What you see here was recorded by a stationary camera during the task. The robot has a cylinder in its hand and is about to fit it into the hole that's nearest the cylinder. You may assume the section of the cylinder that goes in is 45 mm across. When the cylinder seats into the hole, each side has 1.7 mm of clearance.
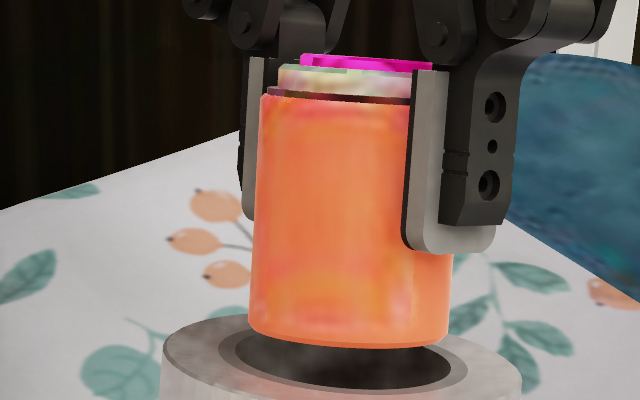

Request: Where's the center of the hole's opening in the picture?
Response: [342, 357]
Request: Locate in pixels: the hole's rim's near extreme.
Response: [339, 388]
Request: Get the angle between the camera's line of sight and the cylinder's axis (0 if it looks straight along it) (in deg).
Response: 81
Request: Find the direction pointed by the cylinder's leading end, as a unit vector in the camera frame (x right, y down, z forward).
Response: [-0.06, 0.99, 0.09]
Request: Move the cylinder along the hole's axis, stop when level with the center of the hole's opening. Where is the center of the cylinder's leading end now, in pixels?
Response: [345, 357]
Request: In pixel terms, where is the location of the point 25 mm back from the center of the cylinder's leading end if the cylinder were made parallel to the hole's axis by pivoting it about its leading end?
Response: [358, 220]
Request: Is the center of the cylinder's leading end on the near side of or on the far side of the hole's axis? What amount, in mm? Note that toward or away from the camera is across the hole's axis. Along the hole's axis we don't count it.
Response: 0.3 mm to the far side
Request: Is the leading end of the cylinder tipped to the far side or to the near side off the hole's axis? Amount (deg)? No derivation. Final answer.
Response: 5° to the near side
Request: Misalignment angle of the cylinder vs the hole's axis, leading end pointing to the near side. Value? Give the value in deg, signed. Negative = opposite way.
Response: +5
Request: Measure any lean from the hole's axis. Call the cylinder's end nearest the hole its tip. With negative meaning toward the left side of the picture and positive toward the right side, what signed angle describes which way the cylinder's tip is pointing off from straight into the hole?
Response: +2°
